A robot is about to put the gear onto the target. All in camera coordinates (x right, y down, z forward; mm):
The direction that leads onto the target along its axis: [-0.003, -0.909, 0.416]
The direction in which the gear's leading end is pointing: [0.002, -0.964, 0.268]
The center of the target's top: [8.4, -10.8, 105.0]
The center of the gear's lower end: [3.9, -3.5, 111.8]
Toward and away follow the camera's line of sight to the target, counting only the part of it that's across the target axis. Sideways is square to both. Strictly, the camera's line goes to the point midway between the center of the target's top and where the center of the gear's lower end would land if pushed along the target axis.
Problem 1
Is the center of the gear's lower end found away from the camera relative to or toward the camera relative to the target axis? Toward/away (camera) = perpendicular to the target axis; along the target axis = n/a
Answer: Away

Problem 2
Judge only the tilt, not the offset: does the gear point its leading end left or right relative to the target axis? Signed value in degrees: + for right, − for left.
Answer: +1

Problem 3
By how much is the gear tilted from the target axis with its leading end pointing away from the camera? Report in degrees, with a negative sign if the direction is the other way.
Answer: -9

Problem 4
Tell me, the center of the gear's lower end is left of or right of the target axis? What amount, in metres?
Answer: 0.0051 m left
